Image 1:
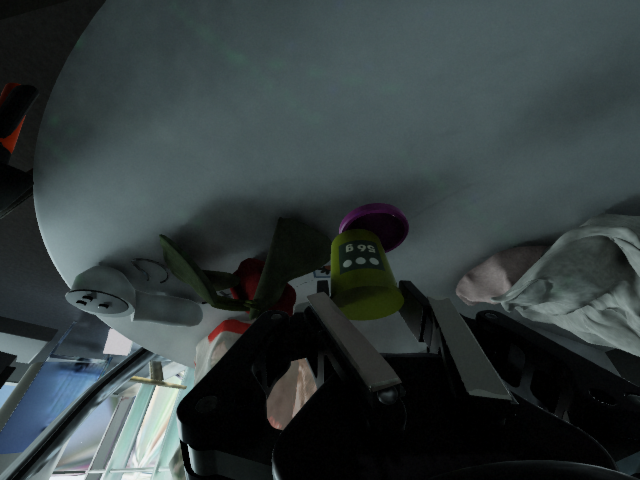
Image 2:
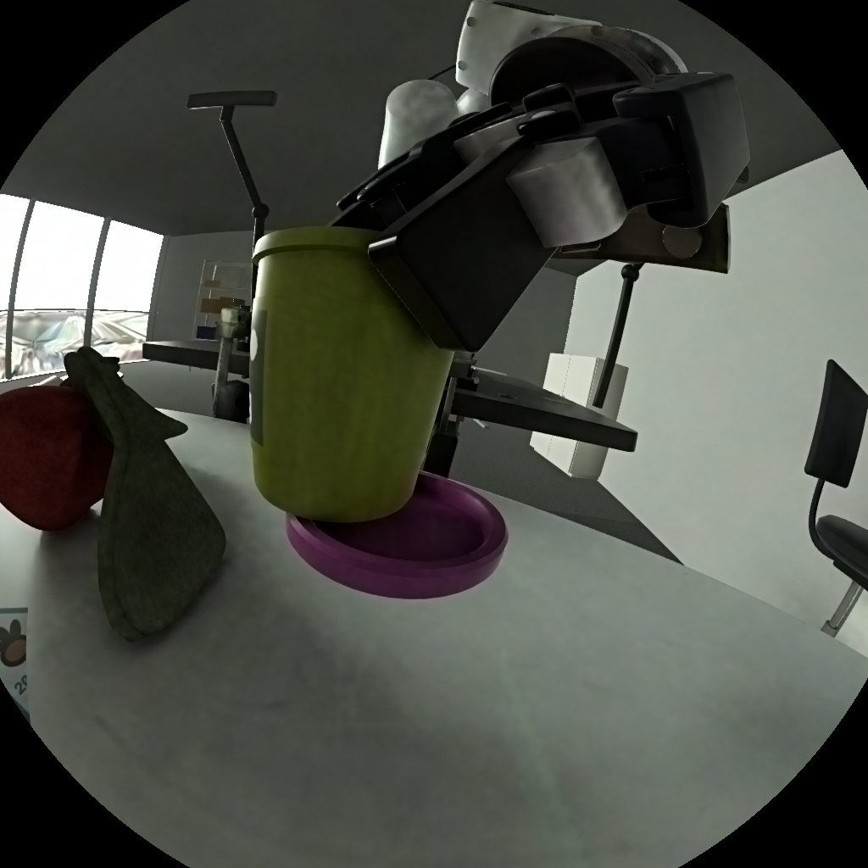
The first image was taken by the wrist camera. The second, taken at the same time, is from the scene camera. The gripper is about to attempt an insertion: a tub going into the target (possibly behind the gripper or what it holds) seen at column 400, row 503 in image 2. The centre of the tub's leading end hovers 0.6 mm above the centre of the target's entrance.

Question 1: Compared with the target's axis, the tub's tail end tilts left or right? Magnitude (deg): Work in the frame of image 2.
1 degree left
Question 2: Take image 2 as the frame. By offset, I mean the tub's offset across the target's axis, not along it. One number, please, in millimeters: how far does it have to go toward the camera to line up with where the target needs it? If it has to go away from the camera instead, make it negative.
+4.5 mm
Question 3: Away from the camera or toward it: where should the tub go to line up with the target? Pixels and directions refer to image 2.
Toward it
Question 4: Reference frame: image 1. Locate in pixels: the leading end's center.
[355, 245]
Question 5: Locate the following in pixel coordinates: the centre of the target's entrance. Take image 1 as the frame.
[374, 235]
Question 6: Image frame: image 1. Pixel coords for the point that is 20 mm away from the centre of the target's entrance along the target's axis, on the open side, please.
[378, 256]
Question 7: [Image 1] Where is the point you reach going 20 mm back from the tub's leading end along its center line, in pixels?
[358, 266]
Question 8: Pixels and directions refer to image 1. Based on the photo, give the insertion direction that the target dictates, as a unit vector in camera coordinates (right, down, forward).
[-0.01, -0.74, 0.67]
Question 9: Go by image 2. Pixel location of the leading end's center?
[333, 483]
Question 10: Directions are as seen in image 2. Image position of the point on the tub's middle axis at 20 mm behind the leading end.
[341, 399]
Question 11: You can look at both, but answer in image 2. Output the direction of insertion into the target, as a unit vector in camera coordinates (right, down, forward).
[-0.18, 0.96, 0.23]
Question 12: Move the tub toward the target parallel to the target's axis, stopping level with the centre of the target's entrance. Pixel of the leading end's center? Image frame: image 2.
[333, 486]
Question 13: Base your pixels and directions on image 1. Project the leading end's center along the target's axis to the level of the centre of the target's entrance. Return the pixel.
[355, 244]
